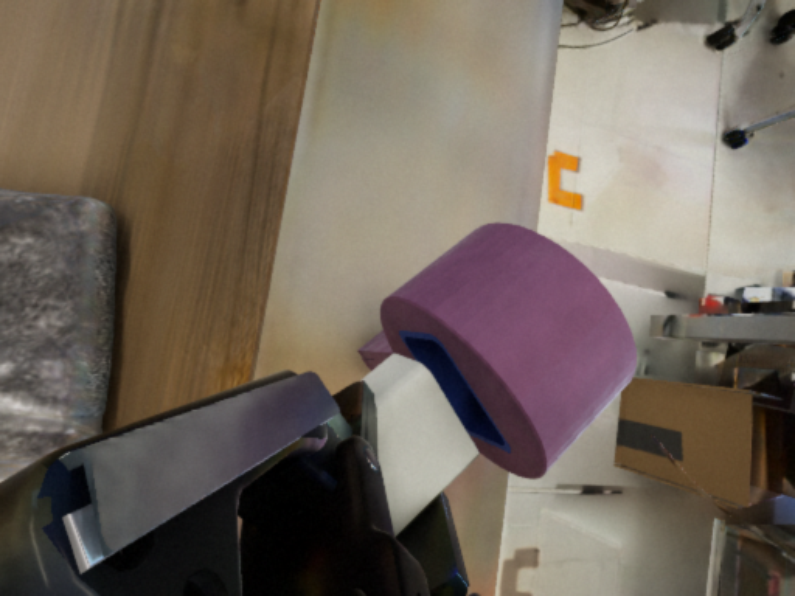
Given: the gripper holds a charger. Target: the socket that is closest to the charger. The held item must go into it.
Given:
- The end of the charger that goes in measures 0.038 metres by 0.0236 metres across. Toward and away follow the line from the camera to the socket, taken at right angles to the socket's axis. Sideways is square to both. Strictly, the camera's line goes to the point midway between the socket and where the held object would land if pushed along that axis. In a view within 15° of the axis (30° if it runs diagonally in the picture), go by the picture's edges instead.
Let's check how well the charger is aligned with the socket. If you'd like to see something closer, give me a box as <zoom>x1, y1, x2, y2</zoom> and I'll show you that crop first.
<zoom>350, 300, 540, 490</zoom>
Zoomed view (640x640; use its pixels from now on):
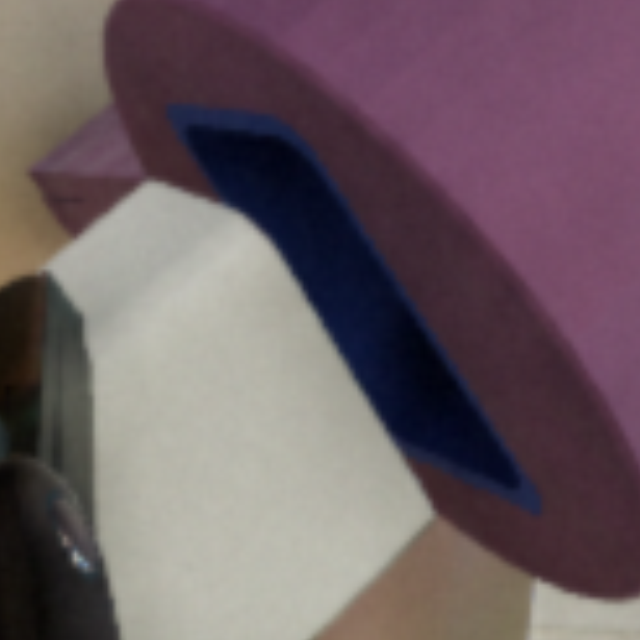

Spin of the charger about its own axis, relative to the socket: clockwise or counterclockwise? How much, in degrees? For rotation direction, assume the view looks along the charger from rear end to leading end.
Clockwise, 6.0°

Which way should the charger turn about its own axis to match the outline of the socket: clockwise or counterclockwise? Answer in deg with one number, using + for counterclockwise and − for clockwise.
6.0

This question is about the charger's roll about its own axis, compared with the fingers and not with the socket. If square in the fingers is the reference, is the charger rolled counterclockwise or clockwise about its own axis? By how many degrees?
Clockwise, 1.8°

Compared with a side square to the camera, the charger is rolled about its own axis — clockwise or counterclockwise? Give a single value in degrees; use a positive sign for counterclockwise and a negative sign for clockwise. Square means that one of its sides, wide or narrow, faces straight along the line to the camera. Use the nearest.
-30.9
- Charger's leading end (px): (294, 344)
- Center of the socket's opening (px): (345, 301)
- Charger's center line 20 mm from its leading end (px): (135, 486)
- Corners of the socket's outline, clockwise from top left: (173, 122), (295, 136), (538, 500), (386, 433)
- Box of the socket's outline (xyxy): [173, 122, 538, 500]
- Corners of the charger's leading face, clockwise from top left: (142, 169), (256, 214), (457, 531), (324, 450)
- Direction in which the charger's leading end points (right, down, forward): [0.75, -0.58, 0.31]
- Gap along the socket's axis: 6.7 mm
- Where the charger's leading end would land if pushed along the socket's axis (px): (344, 299)
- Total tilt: 0.6°
